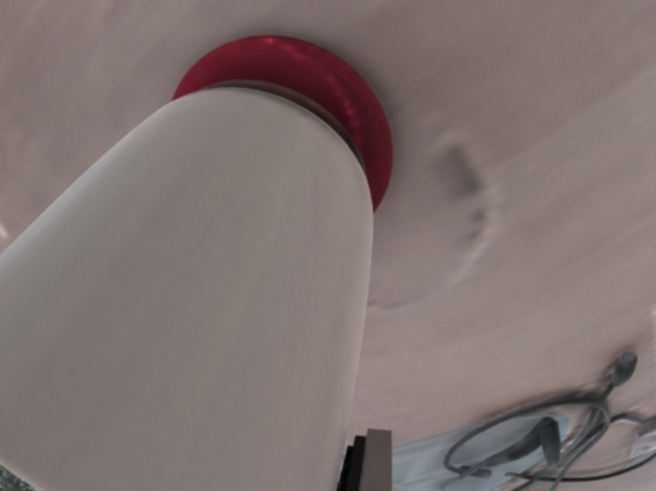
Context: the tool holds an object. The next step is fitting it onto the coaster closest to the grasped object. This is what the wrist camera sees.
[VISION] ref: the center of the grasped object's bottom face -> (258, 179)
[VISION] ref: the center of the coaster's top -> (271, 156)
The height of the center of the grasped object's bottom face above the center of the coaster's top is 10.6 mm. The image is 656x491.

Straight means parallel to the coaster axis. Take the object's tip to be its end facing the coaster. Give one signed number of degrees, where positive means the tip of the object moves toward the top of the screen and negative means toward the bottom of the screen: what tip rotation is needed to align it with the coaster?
-9
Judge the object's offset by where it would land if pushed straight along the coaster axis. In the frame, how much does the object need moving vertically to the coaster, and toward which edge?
4.2 mm, toward the top edge
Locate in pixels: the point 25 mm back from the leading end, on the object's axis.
(234, 227)
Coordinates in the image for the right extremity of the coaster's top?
(393, 172)
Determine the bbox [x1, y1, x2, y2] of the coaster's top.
[166, 37, 393, 253]
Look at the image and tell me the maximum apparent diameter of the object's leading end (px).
213
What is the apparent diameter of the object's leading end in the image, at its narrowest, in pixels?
164
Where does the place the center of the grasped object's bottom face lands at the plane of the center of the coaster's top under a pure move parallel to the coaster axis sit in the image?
(266, 166)
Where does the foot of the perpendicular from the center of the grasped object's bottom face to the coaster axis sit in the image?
(263, 169)
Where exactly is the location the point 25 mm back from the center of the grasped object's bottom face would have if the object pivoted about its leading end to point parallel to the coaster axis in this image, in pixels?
(233, 217)
